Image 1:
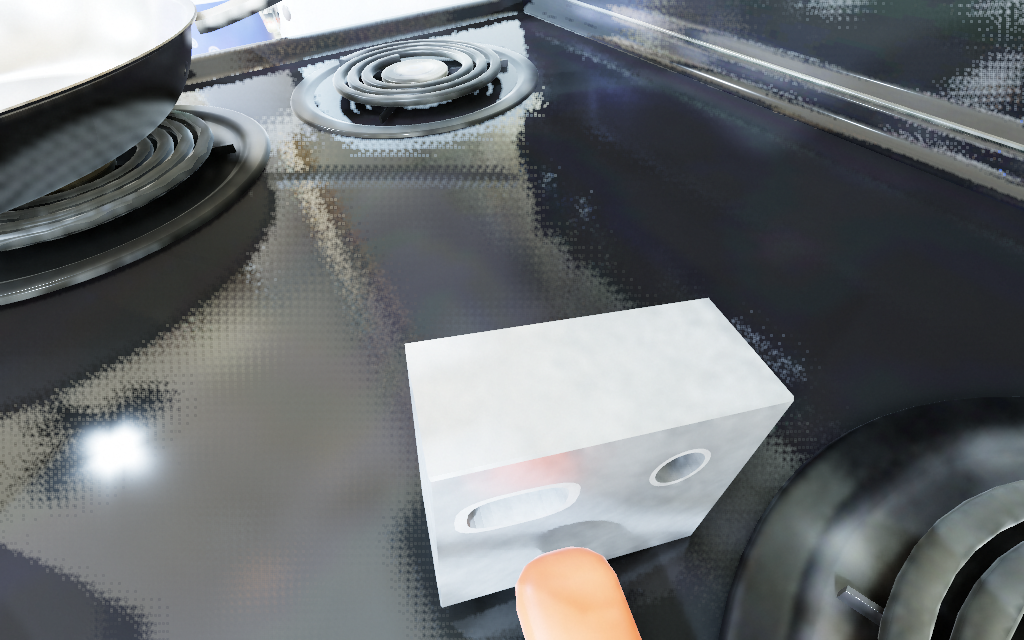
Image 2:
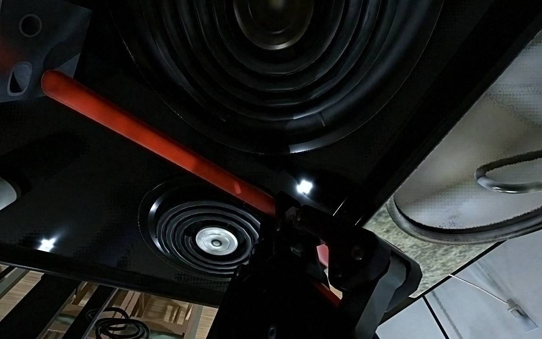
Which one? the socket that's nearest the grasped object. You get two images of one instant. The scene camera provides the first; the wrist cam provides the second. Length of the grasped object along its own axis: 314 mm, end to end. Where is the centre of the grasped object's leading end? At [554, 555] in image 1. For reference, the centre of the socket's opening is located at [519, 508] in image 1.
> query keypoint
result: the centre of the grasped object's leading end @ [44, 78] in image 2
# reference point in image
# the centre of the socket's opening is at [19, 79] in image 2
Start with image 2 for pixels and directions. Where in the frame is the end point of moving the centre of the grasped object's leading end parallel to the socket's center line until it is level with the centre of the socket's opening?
[31, 71]
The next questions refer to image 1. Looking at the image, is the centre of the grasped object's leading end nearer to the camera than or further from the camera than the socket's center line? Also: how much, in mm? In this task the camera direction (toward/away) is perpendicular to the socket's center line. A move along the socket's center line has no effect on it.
Further, 7 mm
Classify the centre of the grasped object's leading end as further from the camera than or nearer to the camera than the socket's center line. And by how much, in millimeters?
Further, 7 mm
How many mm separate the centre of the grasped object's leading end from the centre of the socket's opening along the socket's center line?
7 mm
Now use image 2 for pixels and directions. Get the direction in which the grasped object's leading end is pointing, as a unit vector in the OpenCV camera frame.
[-0.82, -0.51, -0.28]
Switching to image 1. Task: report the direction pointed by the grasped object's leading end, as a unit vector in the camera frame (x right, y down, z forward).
[-0.28, -0.66, 0.70]
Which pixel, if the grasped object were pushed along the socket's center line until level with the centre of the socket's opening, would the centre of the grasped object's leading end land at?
[541, 517]
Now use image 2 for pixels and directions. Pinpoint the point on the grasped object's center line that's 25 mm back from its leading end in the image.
[89, 103]
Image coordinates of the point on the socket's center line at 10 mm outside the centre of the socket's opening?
[40, 89]
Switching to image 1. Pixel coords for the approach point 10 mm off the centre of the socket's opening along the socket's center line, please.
[537, 569]
